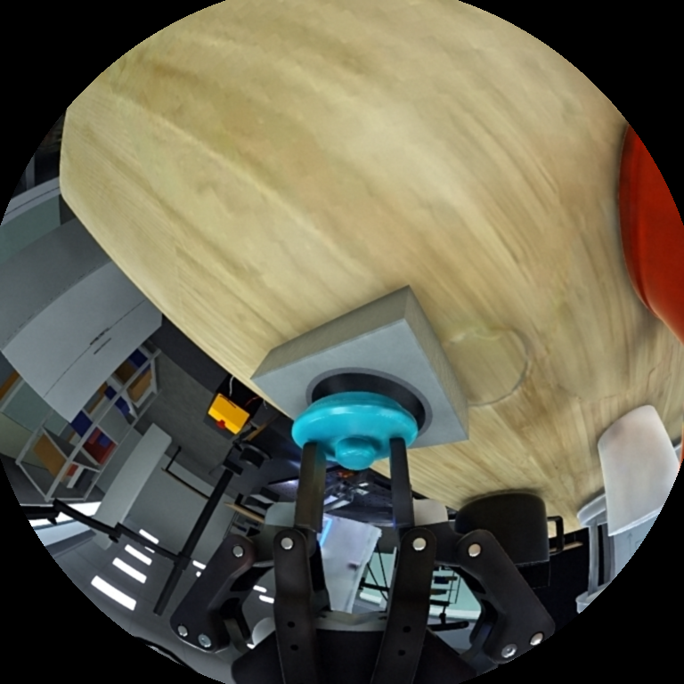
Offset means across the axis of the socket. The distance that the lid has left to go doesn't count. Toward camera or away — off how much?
1.7 mm toward the camera.
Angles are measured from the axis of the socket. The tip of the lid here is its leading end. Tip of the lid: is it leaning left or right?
Left.
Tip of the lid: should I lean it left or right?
Right.
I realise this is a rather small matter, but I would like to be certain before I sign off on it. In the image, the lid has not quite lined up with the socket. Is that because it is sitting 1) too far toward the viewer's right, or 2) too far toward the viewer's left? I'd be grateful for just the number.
2
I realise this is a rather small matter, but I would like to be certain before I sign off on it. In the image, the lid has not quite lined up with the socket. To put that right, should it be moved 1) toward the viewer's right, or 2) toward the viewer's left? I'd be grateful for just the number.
1
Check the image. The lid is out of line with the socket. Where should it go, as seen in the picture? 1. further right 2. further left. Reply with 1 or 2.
1
